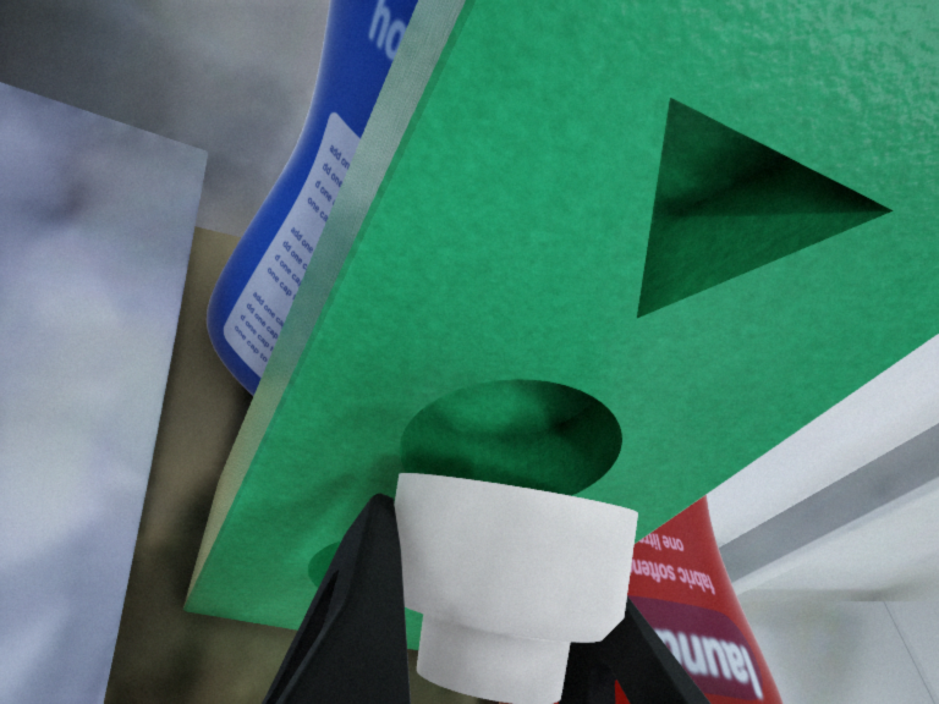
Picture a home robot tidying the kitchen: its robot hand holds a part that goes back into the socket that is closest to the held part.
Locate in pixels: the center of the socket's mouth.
(509, 452)
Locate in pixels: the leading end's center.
(515, 493)
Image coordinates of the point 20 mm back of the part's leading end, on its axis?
(498, 603)
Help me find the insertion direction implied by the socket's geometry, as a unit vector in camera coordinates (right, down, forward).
[0.00, -0.75, 0.66]
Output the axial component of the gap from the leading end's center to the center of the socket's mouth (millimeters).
13.6
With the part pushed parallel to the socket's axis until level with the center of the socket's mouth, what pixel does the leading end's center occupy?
(513, 434)
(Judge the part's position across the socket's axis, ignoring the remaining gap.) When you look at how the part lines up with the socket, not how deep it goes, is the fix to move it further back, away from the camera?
Yes
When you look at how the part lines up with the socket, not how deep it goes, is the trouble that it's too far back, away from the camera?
No
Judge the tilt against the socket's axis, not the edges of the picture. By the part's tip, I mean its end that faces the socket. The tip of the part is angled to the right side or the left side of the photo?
It is angled to the right side.
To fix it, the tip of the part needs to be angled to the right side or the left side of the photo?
It needs to be angled to the left side.
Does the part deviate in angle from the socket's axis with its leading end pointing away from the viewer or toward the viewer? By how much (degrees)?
27.1° toward
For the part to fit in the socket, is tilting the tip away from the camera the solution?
Yes
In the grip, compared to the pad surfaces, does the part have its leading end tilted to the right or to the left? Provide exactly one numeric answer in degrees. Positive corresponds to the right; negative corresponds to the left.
-9.9
